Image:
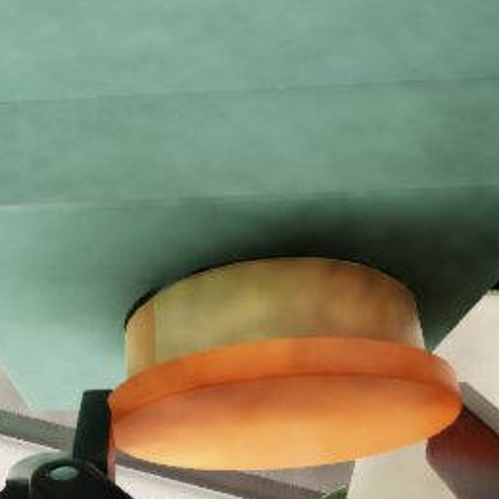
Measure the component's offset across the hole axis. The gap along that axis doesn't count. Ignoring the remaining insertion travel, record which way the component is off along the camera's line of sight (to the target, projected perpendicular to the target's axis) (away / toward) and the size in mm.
Toward, 3.7 mm
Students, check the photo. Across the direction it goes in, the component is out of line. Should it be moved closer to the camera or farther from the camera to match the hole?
Farther
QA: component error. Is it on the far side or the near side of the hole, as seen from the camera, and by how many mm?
Near side, 3.7 mm
